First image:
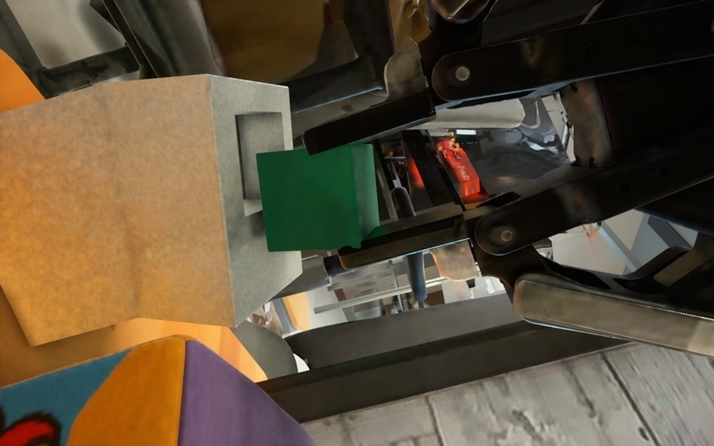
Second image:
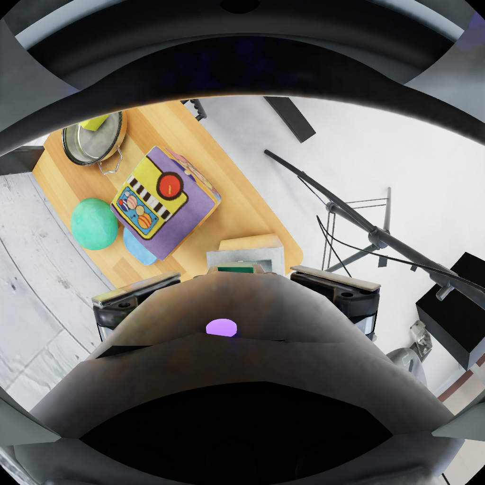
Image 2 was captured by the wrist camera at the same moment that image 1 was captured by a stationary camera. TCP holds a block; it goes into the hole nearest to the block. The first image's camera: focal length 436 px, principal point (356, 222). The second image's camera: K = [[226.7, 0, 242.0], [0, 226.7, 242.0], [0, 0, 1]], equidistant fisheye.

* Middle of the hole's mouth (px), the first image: (264, 160)
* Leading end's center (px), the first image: (280, 198)
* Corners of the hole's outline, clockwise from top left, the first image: (234, 110), (281, 112), (288, 199), (245, 216)
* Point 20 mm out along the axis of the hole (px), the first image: (322, 159)
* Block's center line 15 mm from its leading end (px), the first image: (324, 194)
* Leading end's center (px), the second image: (241, 277)
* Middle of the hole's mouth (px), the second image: (255, 276)
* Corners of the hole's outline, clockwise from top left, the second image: (237, 261), (271, 259), (273, 292), (240, 293)
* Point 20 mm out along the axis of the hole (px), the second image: (251, 280)
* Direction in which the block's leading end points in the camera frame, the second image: [0.17, -0.07, 0.98]
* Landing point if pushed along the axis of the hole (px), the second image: (242, 276)
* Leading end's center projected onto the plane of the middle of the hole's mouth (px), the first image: (267, 198)
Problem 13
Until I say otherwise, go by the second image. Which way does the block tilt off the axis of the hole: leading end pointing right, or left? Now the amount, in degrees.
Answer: 4.1° left
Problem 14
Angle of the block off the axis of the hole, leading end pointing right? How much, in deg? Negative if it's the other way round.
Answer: -4.1
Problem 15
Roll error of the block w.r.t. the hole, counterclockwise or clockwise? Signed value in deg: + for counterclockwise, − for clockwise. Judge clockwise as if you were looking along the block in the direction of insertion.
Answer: -3.3
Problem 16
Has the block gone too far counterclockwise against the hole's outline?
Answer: No
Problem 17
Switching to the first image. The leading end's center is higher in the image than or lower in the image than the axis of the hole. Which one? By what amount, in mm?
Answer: 12 mm lower
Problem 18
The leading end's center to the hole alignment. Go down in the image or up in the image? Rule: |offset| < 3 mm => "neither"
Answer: Up
